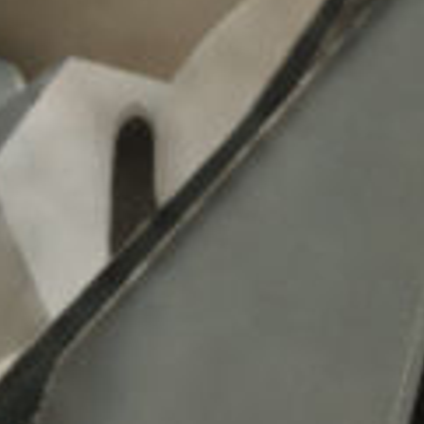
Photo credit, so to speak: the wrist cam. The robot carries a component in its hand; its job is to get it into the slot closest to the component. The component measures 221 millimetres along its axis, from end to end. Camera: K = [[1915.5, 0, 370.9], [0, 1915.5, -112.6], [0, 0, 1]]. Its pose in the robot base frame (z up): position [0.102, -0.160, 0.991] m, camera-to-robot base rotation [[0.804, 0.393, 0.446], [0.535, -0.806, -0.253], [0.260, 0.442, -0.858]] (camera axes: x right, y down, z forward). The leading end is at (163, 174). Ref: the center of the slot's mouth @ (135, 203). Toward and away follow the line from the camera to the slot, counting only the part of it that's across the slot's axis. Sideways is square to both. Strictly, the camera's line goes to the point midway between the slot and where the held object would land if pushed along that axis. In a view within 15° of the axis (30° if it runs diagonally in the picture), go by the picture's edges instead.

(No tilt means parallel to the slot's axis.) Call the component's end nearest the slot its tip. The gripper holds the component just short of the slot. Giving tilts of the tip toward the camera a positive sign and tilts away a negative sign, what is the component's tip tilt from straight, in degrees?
-2°
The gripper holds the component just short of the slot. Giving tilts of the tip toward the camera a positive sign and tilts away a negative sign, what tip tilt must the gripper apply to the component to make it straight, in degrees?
+2°
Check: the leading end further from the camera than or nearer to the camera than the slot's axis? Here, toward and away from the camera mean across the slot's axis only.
Further
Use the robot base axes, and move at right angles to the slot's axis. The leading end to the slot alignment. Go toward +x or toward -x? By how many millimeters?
2.1 mm -x
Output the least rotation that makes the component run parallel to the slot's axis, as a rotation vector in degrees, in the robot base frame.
[4, 4, -6]
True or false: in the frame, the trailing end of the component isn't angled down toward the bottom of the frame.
True
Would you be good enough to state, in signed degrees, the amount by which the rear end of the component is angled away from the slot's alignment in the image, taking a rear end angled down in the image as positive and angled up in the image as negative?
-8°
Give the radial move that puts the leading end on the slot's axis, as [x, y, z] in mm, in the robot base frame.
[-2.1, -2.1, 3.2]
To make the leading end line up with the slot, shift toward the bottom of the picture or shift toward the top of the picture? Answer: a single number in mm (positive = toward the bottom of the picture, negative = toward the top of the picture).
1.1
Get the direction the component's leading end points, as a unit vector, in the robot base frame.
[0.12, -0.87, -0.48]
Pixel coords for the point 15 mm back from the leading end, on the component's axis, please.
(219, 114)
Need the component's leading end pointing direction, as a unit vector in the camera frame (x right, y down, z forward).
[-0.49, 0.54, 0.69]
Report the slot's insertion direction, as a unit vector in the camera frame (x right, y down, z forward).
[-0.59, 0.43, 0.68]
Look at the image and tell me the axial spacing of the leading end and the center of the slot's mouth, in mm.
1.7
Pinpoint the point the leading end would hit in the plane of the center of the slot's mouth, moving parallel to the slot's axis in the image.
(155, 179)
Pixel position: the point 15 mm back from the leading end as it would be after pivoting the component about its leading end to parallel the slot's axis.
(233, 129)
